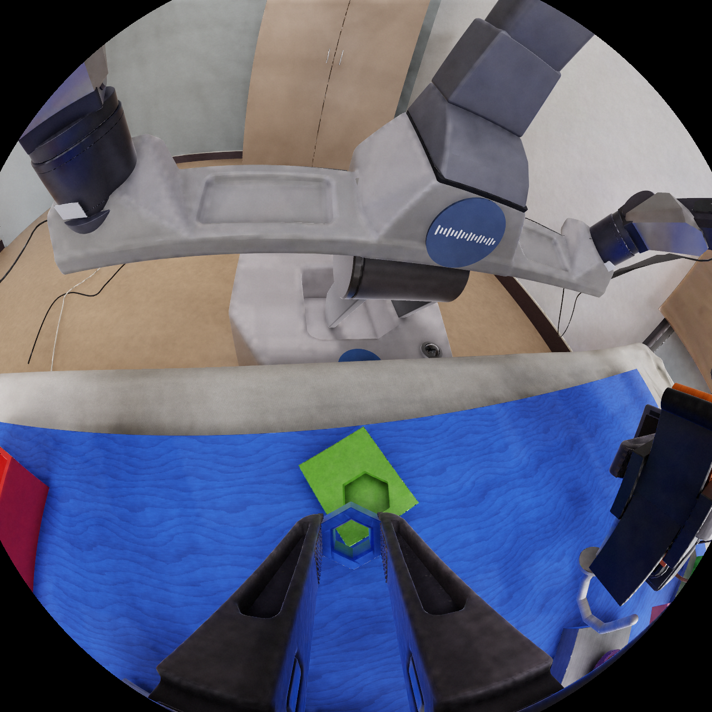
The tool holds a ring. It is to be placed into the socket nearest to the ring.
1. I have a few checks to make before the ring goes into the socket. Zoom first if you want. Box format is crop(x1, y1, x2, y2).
crop(260, 450, 470, 660)
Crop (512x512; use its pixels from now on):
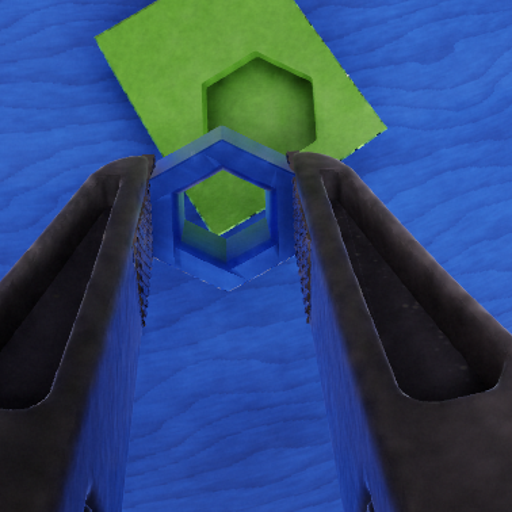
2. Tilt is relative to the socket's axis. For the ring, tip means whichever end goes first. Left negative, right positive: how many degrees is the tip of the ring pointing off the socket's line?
-6°
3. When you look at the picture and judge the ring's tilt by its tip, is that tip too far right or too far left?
The tip is too far left.
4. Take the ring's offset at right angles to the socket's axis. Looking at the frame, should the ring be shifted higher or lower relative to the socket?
Higher
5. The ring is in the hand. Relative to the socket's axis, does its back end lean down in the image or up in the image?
Down
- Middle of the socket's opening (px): [258, 112]
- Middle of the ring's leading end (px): [224, 195]
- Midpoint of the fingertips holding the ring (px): [223, 188]
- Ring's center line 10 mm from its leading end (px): [224, 214]
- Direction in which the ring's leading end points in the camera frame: [-0.02, 0.35, 0.94]
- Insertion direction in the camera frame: [0.10, 0.56, 0.82]
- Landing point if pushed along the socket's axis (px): [241, 190]
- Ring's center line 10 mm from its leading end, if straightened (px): [216, 198]
